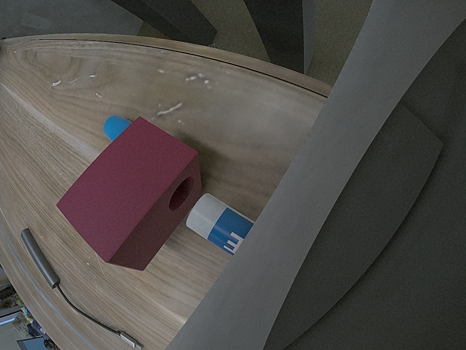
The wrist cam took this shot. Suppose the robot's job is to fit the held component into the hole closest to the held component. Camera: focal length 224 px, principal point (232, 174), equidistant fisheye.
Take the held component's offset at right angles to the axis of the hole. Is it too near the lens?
Yes

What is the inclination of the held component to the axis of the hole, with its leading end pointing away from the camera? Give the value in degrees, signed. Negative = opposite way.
-2

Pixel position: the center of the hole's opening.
(182, 193)

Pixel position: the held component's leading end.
(197, 209)

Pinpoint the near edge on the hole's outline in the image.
(175, 189)

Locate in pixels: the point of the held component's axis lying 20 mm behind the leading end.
(233, 232)

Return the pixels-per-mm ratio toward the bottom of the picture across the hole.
2.0

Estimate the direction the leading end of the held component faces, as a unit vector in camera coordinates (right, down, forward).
[-0.85, -0.51, 0.17]

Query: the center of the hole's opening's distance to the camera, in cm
11.5 cm

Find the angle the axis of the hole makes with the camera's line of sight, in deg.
70 degrees

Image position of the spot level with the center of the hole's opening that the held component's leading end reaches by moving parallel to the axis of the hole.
(176, 194)

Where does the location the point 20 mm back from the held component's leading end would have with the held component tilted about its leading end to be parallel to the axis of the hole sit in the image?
(232, 233)

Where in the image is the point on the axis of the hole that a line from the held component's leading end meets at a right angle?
(201, 207)

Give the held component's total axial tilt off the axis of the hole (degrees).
2 degrees
